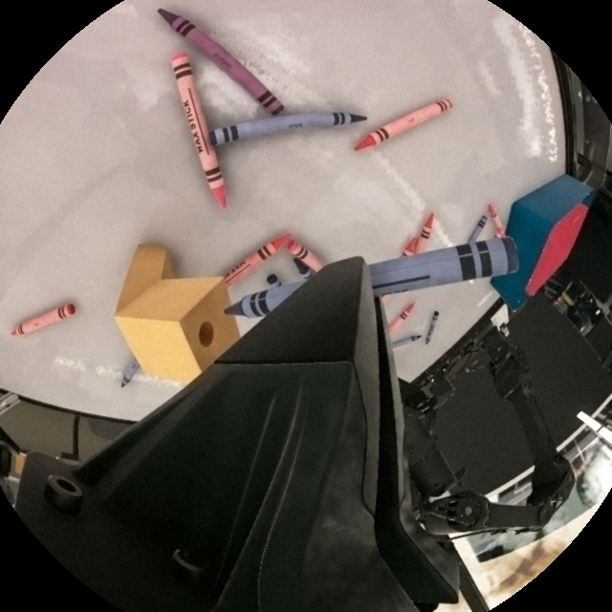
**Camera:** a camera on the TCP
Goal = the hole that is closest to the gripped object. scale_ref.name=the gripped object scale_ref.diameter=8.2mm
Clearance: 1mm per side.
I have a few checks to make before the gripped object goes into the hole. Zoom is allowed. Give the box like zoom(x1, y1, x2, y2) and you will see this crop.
zoom(190, 240, 310, 360)
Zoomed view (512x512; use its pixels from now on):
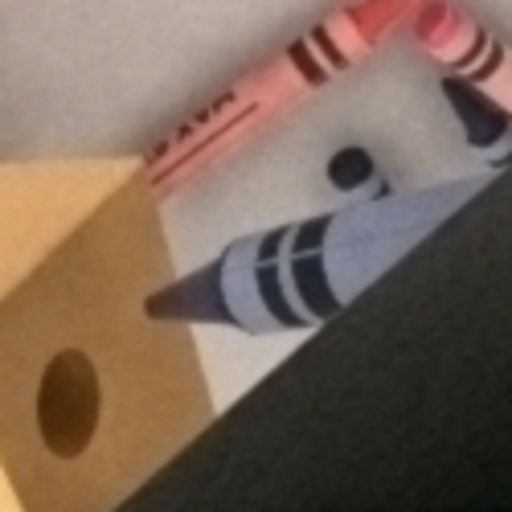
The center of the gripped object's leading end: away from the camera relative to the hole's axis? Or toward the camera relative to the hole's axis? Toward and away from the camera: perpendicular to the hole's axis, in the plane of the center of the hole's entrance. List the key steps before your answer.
Leading end at [151, 307], hole at [70, 403]
Gap along the axis ≈ 7.2 mm
Pushed straight in, it lands at [86, 305]
Its miss has a component of 11.8 px away from the camera
Scale that way ≈ 6.13 px/mm
Offset = 11.8 / 6.13 = 1.9 mm
Final answer: away
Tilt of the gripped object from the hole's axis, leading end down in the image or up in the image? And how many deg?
down, 8 deg
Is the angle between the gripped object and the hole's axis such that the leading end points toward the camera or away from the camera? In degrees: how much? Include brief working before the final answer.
If it were straight, the gripped object would be seen about 59° from end-on
It's seen about 38° from end-on
Its rear end leans 59 - 38 = 21° toward the camera, so its leading end points away from the camera
Final answer: away, 21 deg
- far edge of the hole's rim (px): [100, 403]
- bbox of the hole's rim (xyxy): [37, 348, 100, 459]
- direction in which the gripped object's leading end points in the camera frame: [-0.82, 0.15, 0.55]
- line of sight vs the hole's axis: 55 deg
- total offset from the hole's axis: 9.3 mm
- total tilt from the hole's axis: 23 deg
